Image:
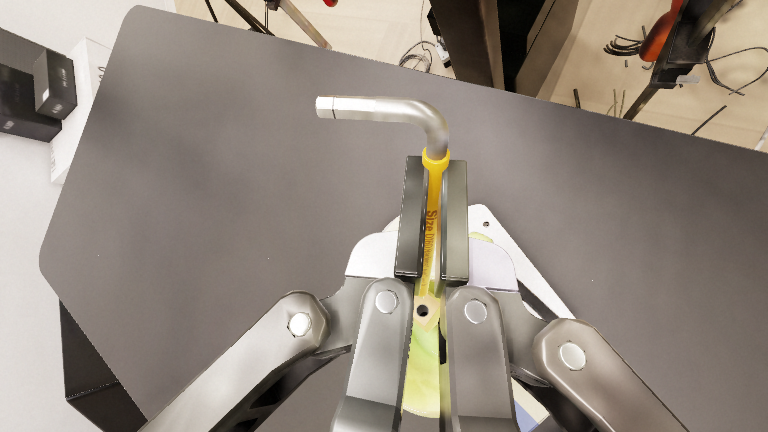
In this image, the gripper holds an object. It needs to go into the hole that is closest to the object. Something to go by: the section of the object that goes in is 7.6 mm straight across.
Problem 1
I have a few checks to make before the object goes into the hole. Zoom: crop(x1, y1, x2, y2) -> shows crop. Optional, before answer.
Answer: crop(380, 250, 480, 350)
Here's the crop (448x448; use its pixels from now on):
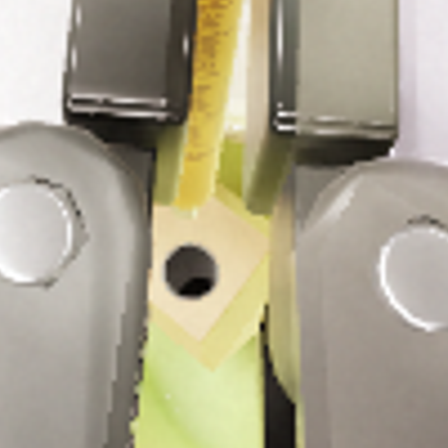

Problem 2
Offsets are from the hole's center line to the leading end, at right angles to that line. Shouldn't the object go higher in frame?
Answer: No

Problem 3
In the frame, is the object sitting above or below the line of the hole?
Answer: Above

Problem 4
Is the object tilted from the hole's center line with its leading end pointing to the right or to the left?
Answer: Left

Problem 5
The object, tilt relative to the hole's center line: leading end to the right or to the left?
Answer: Left

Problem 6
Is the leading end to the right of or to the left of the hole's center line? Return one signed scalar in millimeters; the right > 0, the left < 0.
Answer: 1

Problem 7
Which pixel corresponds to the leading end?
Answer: (185, 206)

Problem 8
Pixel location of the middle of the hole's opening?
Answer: (190, 271)

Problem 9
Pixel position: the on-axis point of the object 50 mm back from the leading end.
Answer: (196, 88)

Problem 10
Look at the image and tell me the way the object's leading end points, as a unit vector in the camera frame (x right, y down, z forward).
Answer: [0.08, 0.51, 0.86]

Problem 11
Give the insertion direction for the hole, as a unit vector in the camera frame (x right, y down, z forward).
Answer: [0.19, 0.49, 0.85]

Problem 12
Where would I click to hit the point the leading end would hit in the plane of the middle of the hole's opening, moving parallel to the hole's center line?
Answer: (195, 240)
